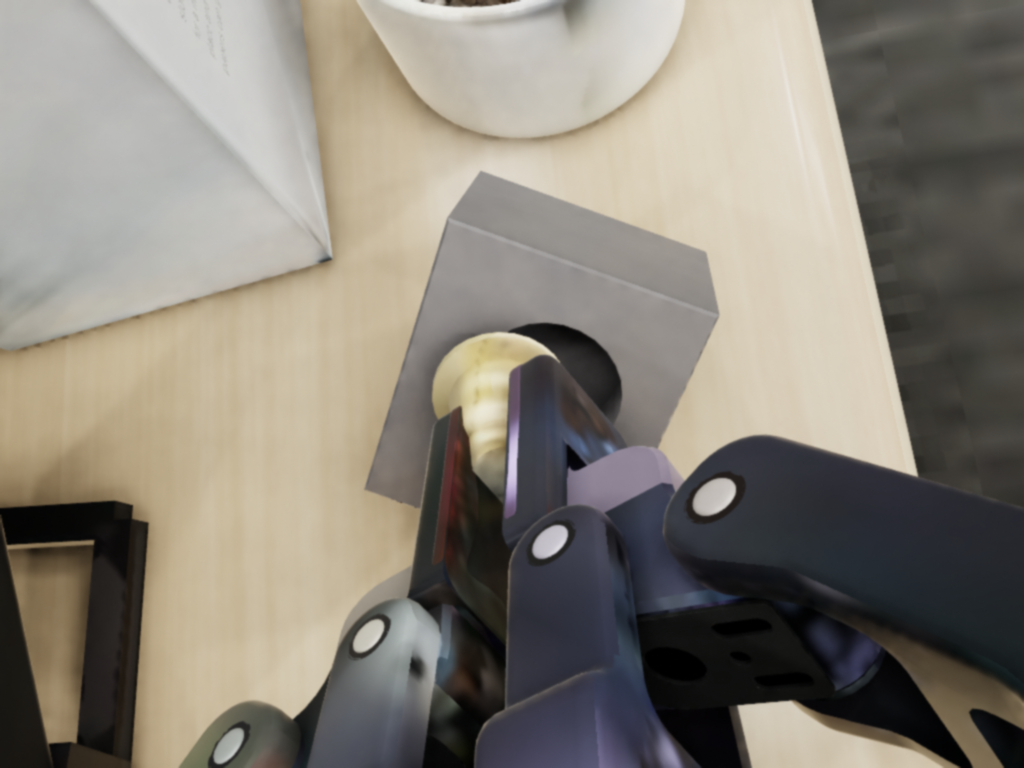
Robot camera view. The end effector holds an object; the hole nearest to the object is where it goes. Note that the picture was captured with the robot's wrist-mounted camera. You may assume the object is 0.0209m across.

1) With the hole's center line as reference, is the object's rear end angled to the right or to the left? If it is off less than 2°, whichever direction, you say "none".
Right
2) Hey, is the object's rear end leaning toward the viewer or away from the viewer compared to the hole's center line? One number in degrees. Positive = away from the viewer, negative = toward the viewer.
4
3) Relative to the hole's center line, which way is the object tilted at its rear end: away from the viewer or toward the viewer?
Away
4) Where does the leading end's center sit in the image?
(500, 392)
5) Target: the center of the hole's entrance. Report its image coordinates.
(546, 393)
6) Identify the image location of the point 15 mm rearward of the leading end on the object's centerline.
(500, 448)
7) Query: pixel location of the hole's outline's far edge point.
(529, 456)
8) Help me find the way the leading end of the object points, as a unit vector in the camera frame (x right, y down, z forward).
[-0.01, -0.51, 0.86]
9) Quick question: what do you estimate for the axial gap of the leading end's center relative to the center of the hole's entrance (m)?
0.0033
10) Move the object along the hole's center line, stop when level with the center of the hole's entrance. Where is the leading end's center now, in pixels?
(503, 383)
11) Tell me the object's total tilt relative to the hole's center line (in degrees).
10
